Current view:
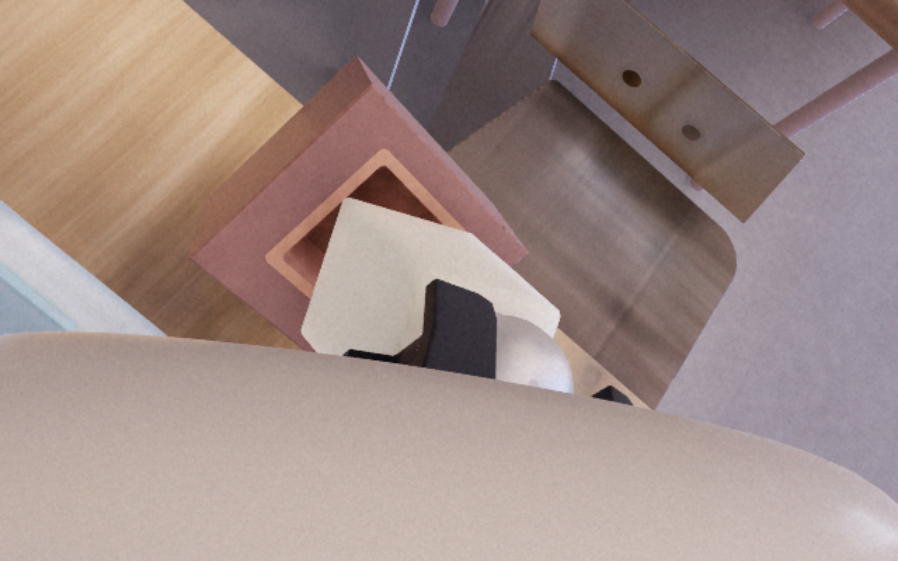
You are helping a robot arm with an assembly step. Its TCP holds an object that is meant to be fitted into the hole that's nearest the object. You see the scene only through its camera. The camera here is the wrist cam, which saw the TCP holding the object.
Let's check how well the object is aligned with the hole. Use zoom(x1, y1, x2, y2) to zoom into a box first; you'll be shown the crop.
zoom(210, 90, 600, 480)
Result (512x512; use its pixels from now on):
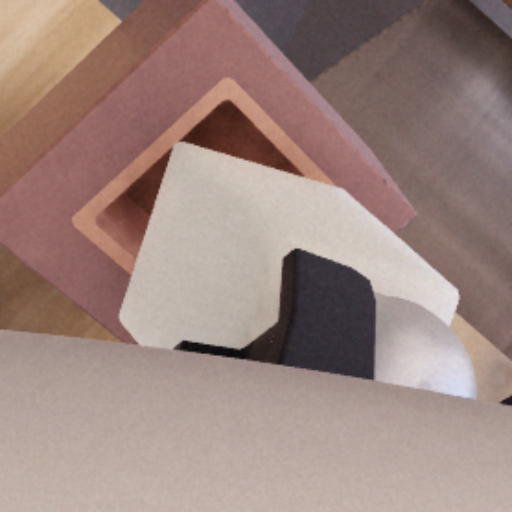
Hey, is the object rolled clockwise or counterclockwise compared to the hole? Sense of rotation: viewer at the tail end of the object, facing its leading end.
Counterclockwise
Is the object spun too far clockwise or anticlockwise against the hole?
anticlockwise
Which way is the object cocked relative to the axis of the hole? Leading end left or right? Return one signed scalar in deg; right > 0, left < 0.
-10.9
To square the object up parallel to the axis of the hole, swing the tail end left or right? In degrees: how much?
Left, 10.9 degrees
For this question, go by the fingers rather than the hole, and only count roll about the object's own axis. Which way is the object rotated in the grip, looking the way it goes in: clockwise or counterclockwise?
counterclockwise
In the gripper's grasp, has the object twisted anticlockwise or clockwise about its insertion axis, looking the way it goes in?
Anticlockwise
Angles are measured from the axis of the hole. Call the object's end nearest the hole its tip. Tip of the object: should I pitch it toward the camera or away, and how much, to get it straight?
Toward, 5.9°
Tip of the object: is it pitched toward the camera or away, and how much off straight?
Away, 5.9°
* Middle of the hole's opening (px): [221, 219]
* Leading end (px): [231, 251]
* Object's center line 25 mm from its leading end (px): [273, 293]
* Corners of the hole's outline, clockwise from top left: [91, 221], [226, 96], [345, 217], [217, 330]
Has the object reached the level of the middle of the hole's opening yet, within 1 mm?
No
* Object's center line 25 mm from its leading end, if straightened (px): [250, 315]
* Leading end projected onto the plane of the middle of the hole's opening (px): [222, 220]
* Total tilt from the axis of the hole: 12.4 degrees
